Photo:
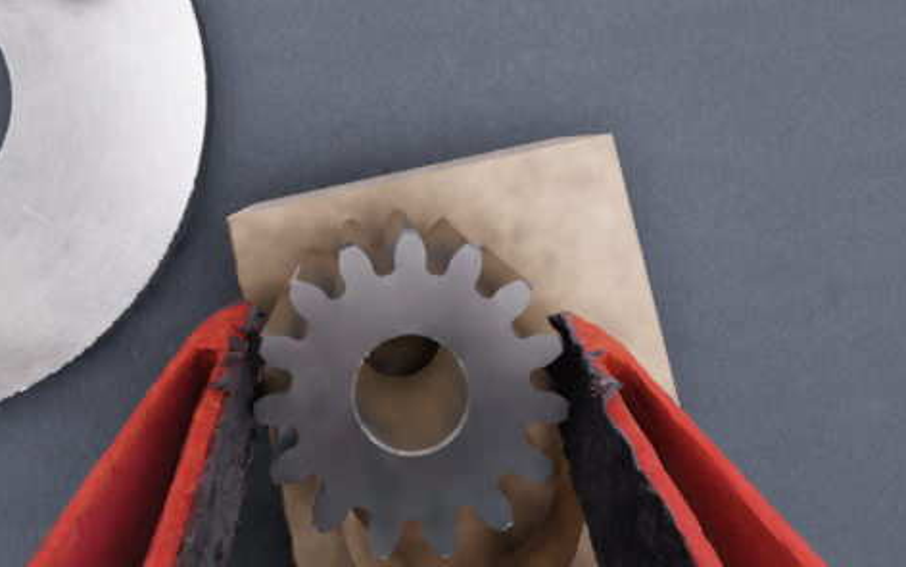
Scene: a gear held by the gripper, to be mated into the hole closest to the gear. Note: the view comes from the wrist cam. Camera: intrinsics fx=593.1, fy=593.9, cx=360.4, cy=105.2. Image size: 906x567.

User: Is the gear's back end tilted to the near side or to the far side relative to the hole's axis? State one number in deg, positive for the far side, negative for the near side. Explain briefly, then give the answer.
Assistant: If it were straight, the gear would be seen about 17° from end-on
It's seen about 18° from end-on
Its back end leans 18 - 17 = 1° to the far side, so its leading end points to the near side
=> +1
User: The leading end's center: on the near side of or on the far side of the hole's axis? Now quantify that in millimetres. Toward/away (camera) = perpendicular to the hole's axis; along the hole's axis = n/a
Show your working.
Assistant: Leading end at (397, 331), hole at (462, 495)
Gap along the axis ≈ 2.8 mm
Pushed straight in, it lands at (396, 327)
Its miss has a component of 179.5 px to the near side
Scale that way ≈ 5.88 px/mm
Offset = 179.5 / 5.88 = 30.5 mm
=> near side, 30.5 mm
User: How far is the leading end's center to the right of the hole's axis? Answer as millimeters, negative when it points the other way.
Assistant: -3.4
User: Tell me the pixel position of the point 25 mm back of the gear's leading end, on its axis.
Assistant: (411, 393)
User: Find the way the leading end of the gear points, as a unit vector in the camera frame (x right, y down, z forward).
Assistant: [-0.01, 0.06, 1.00]
